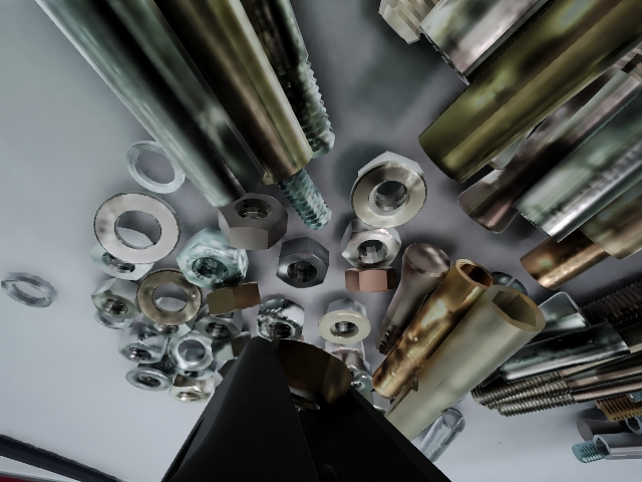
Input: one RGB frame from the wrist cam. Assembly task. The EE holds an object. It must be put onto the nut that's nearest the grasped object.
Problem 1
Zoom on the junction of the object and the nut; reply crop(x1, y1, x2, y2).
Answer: crop(170, 160, 470, 460)
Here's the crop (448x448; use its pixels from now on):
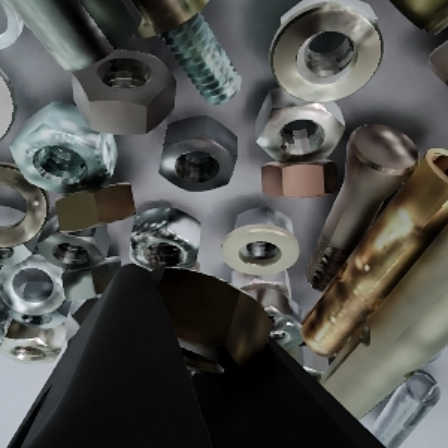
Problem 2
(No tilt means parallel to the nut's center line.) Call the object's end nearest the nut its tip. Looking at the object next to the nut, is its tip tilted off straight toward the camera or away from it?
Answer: Its tip is tilted off toward the camera.
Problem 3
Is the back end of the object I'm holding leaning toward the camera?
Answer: No.
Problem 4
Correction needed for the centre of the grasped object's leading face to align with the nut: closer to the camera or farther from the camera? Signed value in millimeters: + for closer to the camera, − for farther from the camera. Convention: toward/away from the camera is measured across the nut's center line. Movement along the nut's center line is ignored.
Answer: -3
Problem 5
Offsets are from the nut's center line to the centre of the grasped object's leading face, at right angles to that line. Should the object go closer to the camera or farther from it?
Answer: Farther
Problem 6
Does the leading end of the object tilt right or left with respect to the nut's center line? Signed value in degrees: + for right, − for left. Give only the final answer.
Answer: 15.7
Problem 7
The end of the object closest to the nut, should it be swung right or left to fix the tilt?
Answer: It should be swung left.
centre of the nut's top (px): (197, 167)
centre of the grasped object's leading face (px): (206, 294)
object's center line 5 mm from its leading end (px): (192, 336)
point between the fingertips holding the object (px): (167, 330)
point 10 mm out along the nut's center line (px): (193, 214)
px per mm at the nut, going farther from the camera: 4.2
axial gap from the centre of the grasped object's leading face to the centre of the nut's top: 24 mm
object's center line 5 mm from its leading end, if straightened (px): (204, 336)
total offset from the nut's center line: 4 mm
